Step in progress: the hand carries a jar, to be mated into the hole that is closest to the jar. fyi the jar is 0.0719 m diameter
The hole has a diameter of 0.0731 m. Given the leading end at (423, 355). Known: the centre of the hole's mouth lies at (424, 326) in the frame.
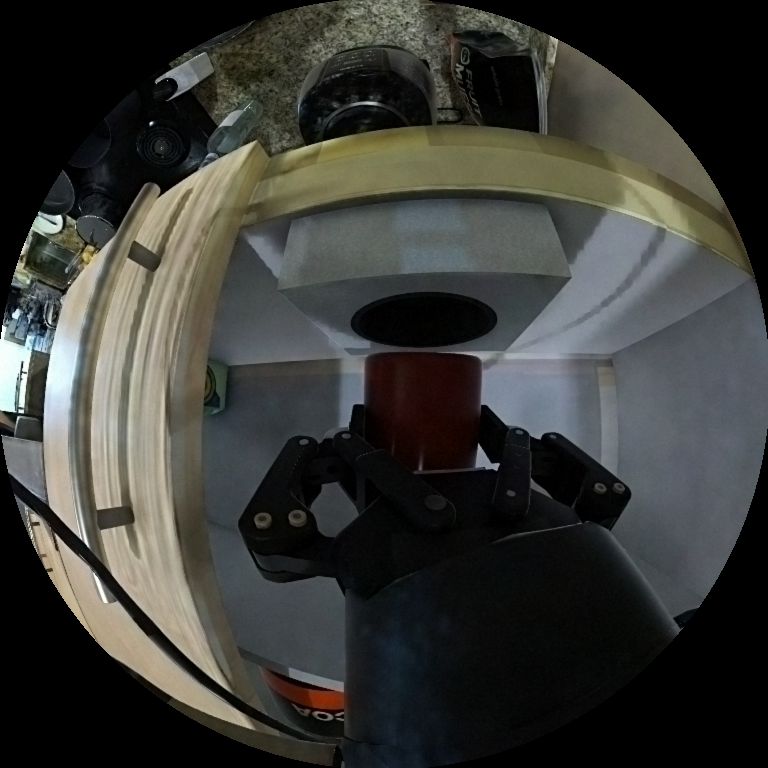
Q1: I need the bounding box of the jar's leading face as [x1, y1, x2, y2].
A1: [367, 351, 479, 357]
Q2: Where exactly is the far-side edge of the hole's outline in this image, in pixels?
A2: (424, 345)
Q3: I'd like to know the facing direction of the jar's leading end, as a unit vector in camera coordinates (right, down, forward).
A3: [0.02, -1.00, -0.06]
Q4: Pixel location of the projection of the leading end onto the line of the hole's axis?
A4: (425, 346)
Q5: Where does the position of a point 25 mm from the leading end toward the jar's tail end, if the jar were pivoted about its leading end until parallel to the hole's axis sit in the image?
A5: (424, 395)
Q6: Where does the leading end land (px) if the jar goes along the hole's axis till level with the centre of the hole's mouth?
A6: (422, 336)
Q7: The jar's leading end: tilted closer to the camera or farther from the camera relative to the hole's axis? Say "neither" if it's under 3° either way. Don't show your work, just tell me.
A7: Closer
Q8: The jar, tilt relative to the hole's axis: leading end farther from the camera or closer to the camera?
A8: Closer
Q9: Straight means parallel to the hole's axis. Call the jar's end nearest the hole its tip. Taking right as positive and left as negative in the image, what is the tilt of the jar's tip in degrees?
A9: 2.7°
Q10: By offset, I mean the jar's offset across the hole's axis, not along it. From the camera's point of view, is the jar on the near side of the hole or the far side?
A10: The far side.
